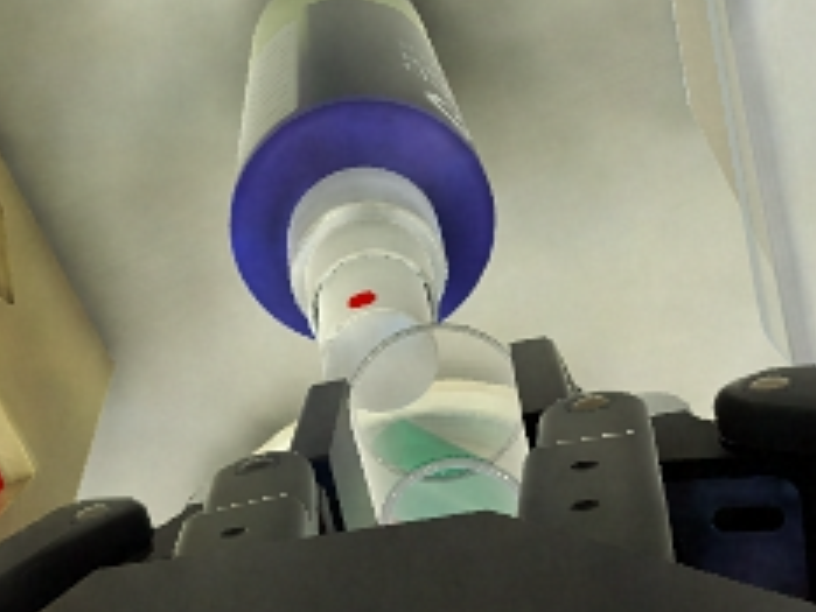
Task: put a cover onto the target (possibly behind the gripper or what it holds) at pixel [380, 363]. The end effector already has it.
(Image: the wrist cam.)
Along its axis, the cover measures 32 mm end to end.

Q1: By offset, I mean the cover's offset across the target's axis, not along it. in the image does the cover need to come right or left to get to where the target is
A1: left
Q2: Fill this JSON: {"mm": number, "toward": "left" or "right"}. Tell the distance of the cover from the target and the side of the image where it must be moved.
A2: {"mm": 7.3, "toward": "left"}
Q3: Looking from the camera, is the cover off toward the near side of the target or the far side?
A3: Far side
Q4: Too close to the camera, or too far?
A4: Too far.
